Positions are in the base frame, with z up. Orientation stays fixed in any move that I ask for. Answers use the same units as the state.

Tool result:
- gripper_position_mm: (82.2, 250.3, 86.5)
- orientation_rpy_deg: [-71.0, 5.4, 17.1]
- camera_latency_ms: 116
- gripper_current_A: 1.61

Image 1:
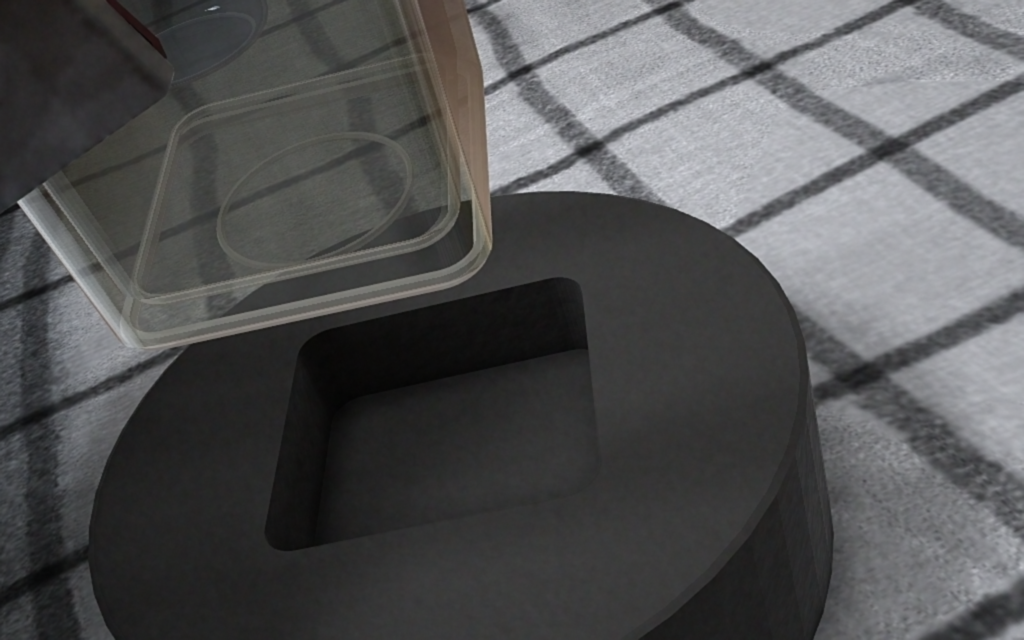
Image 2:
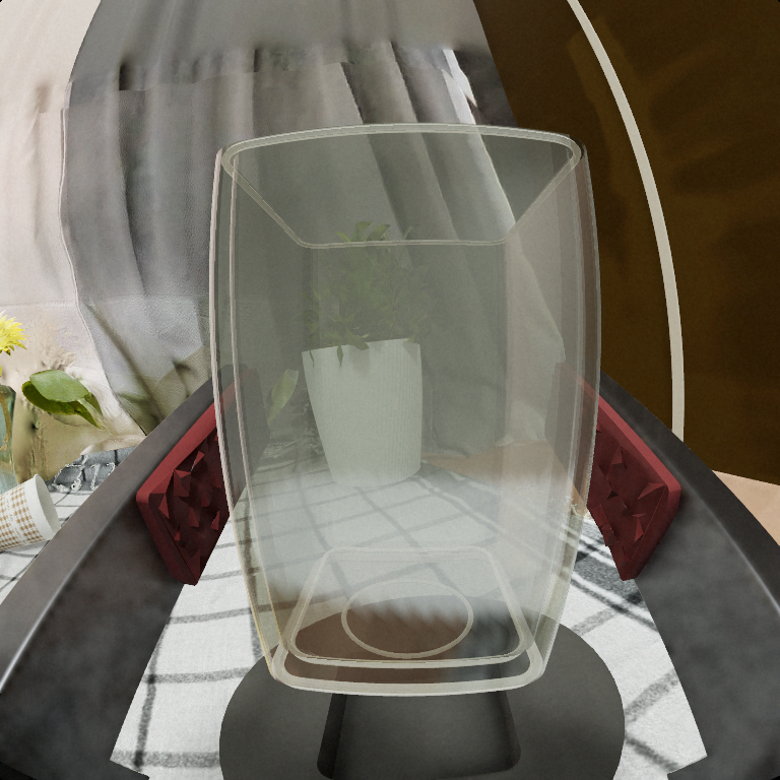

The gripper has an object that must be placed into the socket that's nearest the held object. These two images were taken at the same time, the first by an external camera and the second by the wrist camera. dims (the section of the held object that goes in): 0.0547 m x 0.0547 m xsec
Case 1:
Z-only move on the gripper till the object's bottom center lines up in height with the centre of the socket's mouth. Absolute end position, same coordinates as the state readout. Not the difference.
(82.2, 250.3, 41.8)

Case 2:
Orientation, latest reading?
[-71.0, 5.4, 17.1]

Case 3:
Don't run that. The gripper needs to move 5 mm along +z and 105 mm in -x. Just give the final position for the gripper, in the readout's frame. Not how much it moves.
(-22.8, 250.3, 91.5)
